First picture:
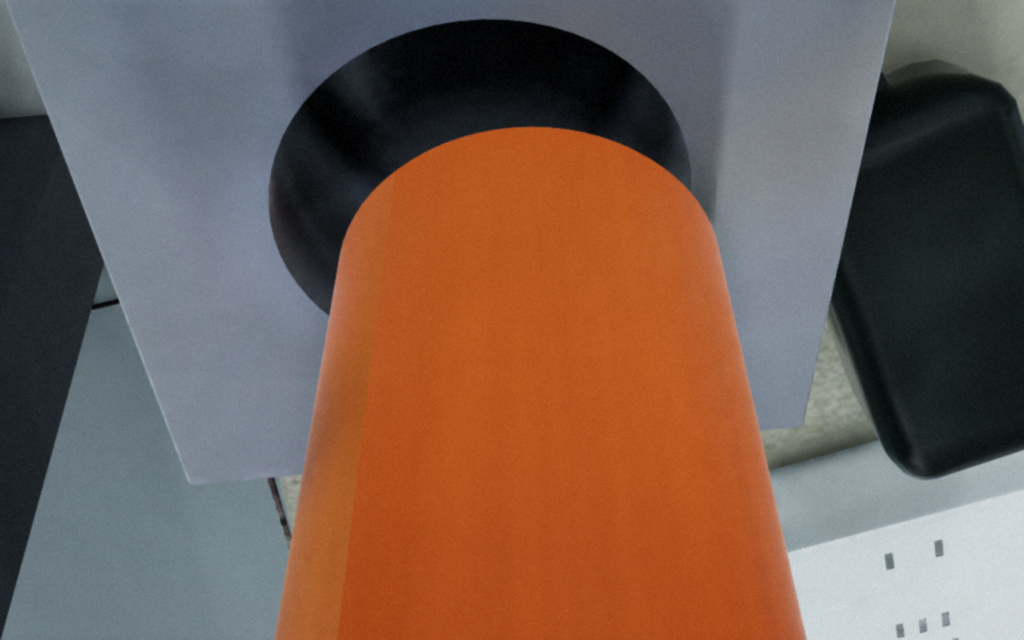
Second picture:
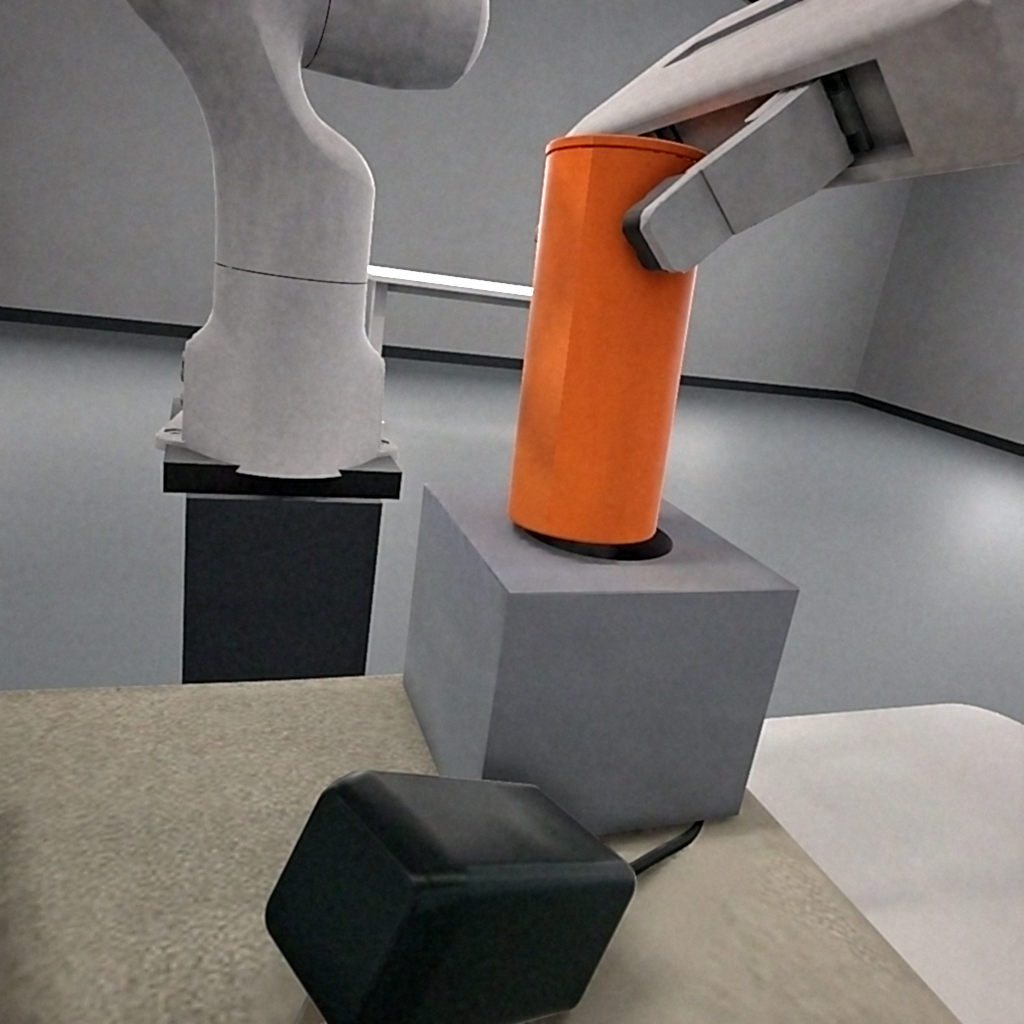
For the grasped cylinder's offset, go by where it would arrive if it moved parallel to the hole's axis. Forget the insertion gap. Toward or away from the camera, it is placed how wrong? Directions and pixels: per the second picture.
Too much toward the camera

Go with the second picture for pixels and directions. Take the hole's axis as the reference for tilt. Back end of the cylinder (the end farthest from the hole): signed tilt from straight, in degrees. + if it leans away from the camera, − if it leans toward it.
5°

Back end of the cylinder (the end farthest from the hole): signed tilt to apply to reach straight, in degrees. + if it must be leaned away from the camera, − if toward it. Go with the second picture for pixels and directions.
-5°

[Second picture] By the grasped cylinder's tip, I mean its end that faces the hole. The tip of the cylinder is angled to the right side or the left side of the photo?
It is angled to the right side.

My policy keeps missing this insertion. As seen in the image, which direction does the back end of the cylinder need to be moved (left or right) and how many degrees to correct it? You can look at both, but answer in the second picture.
Right, 3 degrees

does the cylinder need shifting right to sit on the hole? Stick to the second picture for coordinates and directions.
yes
